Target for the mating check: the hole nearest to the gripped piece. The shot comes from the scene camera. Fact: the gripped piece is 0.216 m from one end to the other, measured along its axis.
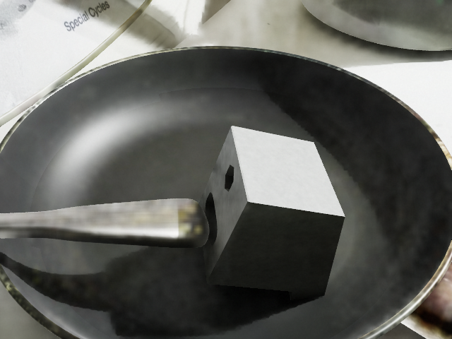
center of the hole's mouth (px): (210, 218)
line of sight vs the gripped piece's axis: 70.9 degrees
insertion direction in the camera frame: [0.94, 0.16, 0.31]
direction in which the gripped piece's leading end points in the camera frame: [0.93, 0.02, 0.36]
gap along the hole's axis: 0.08 cm
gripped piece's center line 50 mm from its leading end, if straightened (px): (78, 205)
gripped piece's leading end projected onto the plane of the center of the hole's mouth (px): (209, 222)
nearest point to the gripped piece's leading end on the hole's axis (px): (209, 218)

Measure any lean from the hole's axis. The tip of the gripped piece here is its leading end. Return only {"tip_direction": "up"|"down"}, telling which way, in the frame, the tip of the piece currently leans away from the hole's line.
{"tip_direction": "up"}

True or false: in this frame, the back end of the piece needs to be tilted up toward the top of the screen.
True

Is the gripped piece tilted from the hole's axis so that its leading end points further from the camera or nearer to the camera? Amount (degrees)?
further, 2.8 degrees

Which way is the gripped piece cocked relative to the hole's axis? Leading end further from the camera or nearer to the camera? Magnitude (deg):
further, 2.8 degrees
